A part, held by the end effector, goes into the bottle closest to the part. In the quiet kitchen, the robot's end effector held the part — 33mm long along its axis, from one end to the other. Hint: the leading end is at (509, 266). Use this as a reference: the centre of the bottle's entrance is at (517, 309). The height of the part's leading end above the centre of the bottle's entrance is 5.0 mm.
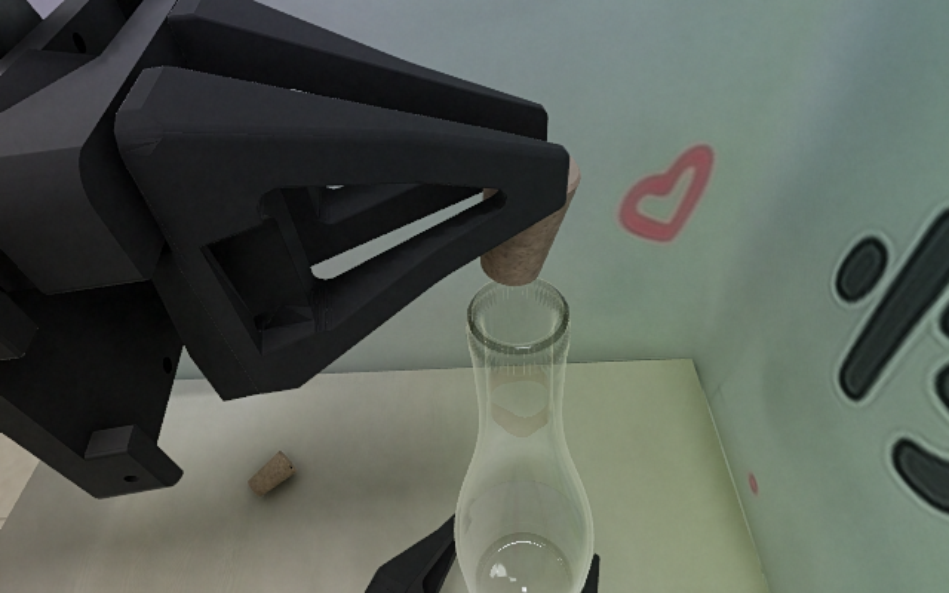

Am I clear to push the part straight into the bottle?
Not yet. Tilt the part's top 11.3° left, pivoting on its leading end. Move the part 2 mm right and 12 mm closer to the camera. Then slide it straight in.
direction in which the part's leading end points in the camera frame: [-0.11, 0.67, 0.74]
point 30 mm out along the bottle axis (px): (514, 225)
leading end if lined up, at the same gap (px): (517, 297)
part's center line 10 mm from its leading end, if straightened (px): (508, 239)
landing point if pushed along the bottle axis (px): (510, 278)
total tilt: 11.3°
